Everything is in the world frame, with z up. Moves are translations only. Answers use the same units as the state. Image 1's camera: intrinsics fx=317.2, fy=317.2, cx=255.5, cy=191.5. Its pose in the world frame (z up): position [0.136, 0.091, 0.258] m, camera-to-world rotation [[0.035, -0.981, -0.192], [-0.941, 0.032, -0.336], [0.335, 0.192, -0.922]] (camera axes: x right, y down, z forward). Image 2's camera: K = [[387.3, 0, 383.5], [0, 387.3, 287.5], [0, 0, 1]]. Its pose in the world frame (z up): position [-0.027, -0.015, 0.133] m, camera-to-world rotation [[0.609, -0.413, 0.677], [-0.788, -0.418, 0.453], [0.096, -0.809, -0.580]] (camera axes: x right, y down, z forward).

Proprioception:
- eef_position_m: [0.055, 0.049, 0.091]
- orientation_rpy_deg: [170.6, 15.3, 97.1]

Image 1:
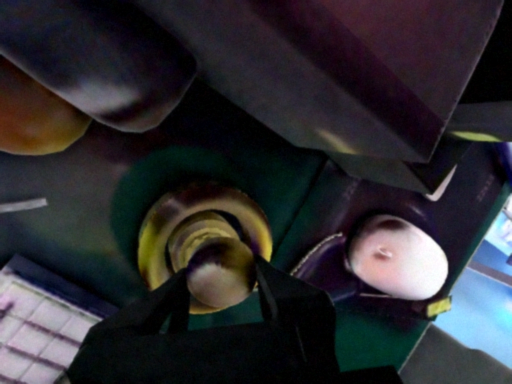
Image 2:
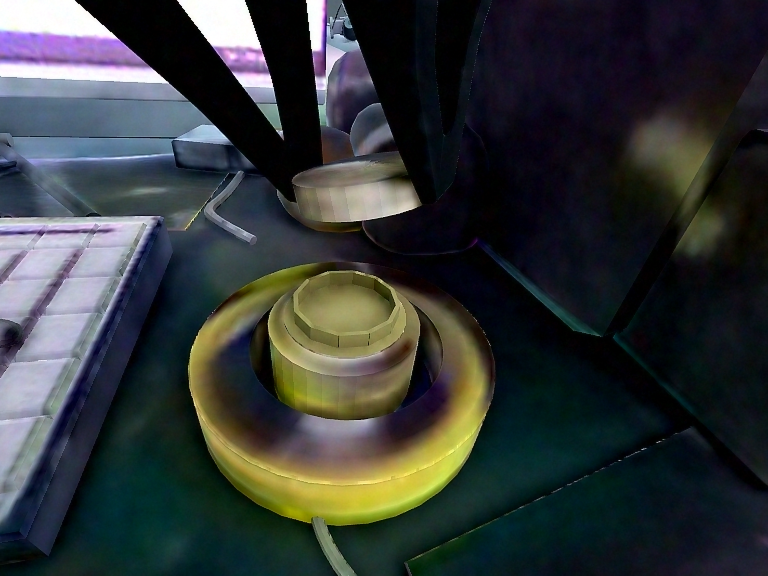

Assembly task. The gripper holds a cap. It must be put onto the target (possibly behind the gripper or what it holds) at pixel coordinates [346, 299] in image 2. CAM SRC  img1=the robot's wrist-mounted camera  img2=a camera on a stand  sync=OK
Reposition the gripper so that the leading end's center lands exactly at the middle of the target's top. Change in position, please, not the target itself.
[-0.007, 0.000, -0.033]
